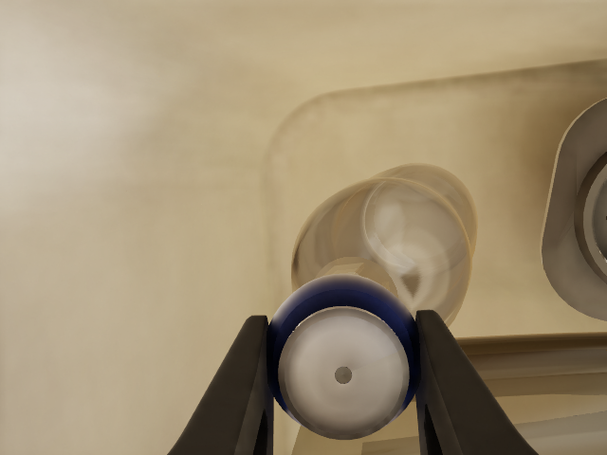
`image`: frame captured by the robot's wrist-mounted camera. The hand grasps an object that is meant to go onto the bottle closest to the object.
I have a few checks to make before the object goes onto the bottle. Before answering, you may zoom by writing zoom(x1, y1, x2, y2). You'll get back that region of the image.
zoom(210, 165, 500, 455)
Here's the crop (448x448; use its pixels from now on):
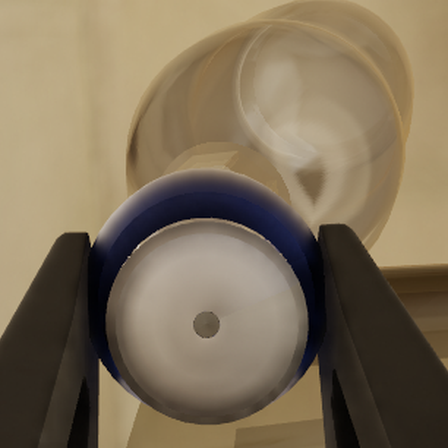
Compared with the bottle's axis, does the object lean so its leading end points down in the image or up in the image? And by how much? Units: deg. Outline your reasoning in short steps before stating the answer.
Leading end at (205, 279)
30 mm back along its center line: (206, 324)
If it were straight, that would be at (137, 377)
The difference has a component of 55.2 px up in the image
At about 10.57 px/mm, that's 55.2 / 10.57 = 5.2 mm
Its tail end leans asin(5.2 / 30) = 10° that way, so its leading end points down in the image
Answer: 10° down
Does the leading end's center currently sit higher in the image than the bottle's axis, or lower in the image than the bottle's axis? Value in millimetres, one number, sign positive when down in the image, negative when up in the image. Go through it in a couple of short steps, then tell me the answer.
Leading end at (205, 279), bottle at (209, 226)
Gap along the axis ≈ 45.2 mm
Pushed straight on, it lands at (262, 194)
Its miss has a component of 35.3 px up in the image
Scale that way ≈ 6.03 px/mm
Offset = 35.3 / 6.03 = 5.9 mm
Answer: -5.9
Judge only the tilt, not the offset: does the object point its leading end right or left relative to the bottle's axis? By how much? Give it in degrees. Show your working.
Leading end at (205, 279)
30 mm back along its center line: (206, 324)
If it were straight, that would be at (137, 377)
The difference has a component of 66.0 px right
At about 10.79 px/mm, that's 66.0 / 10.79 = 6.1 mm
Its tail end leans asin(6.1 / 30) = 12° that way, so its leading end points left
Answer: 12° left
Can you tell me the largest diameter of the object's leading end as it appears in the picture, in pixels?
224
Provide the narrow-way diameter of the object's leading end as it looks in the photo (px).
220
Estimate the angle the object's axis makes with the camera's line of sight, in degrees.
8
